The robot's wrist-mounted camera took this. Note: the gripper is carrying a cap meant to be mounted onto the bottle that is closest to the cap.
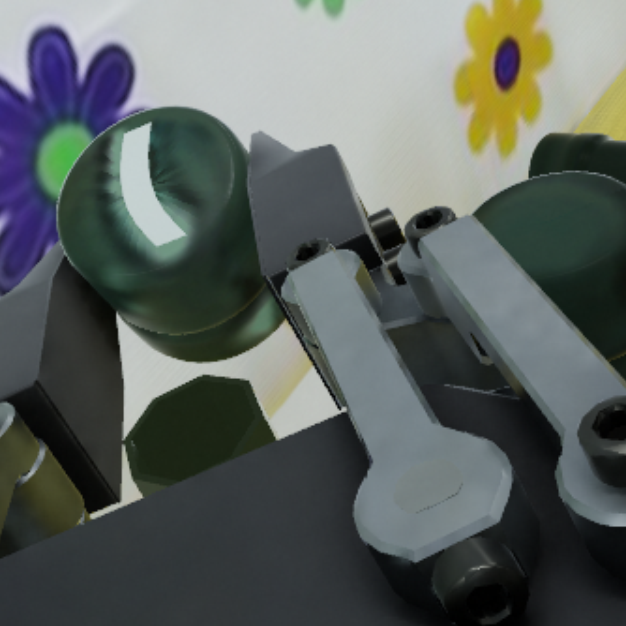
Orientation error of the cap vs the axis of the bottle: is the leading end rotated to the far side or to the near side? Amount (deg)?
Far side, 22 deg
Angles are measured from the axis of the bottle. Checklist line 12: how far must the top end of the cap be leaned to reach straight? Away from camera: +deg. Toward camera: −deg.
22°
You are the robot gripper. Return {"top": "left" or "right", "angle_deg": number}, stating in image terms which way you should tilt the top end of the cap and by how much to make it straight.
{"top": "right", "angle_deg": 8}
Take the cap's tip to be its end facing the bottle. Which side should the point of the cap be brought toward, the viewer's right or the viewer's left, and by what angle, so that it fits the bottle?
The viewer's left, 8°
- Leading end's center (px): (218, 277)
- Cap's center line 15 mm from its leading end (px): (181, 232)
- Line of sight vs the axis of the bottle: 52 deg
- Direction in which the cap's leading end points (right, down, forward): [0.44, 0.53, 0.72]
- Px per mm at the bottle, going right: 5.8
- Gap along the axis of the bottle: 23.4 mm
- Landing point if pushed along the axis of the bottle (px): (271, 380)
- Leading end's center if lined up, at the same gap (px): (133, 327)
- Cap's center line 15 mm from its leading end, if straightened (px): (181, 205)
